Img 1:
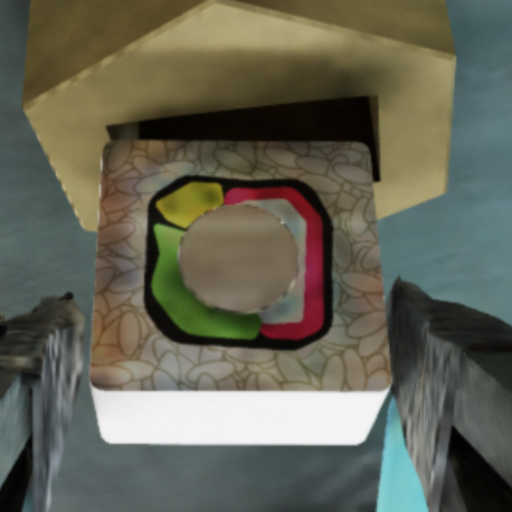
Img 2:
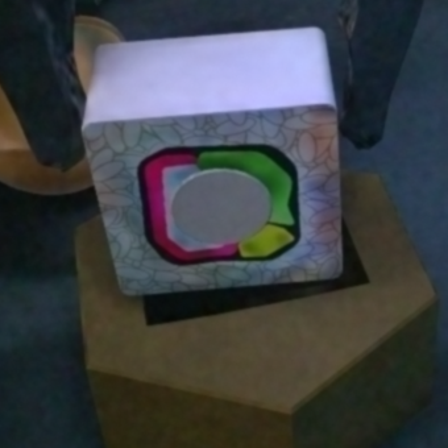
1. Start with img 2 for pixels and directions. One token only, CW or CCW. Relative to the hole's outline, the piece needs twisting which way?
CCW
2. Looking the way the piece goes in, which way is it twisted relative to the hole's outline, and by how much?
Clockwise, 10°
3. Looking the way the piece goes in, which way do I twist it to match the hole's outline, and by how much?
Counterclockwise, 10°
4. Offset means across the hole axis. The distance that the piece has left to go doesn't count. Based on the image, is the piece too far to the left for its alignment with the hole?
Yes
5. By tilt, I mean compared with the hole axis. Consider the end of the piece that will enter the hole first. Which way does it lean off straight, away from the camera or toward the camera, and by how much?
Away from the camera, 2°
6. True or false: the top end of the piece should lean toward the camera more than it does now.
False
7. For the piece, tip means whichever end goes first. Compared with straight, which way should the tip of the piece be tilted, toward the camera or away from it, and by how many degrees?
Toward the camera, 2°
